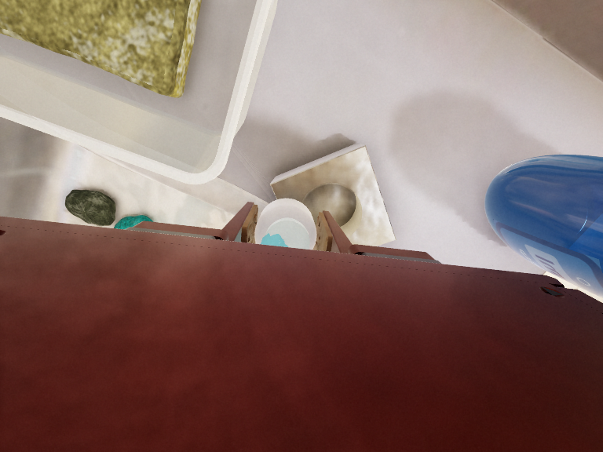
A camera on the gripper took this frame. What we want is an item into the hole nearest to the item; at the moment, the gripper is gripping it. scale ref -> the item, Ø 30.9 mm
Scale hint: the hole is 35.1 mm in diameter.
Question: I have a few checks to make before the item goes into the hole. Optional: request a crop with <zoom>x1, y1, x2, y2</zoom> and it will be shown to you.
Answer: <zoom>150, 100, 420, 370</zoom>
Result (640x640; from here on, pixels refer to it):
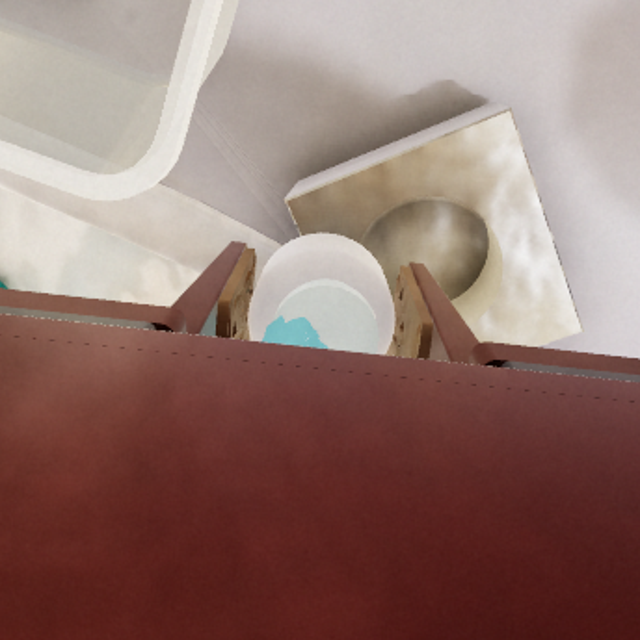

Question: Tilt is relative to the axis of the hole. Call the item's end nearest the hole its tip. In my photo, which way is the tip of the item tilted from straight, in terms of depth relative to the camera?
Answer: Away from the camera

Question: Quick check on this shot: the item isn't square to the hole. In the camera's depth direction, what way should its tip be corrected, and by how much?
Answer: Toward the camera, 5°
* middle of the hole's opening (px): (428, 270)
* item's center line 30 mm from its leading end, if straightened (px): (309, 346)
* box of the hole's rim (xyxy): [354, 196, 503, 338]
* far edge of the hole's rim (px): (423, 338)
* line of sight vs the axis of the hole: 17°
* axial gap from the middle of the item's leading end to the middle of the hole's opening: 2.9 mm
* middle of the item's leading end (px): (322, 297)

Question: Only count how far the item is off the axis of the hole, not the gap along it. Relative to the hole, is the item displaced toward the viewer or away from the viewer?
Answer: Away from the viewer

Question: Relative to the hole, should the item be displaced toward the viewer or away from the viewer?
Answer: Toward the viewer
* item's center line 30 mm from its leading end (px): (321, 335)
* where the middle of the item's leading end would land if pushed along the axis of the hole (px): (323, 294)
